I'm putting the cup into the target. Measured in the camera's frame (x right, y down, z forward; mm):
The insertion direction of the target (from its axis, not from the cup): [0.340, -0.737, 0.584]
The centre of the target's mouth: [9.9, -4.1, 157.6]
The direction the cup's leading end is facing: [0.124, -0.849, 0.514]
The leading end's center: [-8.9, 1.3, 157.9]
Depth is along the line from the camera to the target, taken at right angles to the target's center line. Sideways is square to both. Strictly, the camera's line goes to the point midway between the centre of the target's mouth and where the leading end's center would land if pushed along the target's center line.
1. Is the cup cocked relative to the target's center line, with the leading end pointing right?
No
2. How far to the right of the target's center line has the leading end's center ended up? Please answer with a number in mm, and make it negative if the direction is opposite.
-14.8
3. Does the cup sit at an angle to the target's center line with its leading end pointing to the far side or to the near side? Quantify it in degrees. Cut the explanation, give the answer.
4° to the near side
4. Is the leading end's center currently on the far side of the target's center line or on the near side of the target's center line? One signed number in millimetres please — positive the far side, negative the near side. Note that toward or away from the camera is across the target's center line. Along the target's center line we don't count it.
7.7
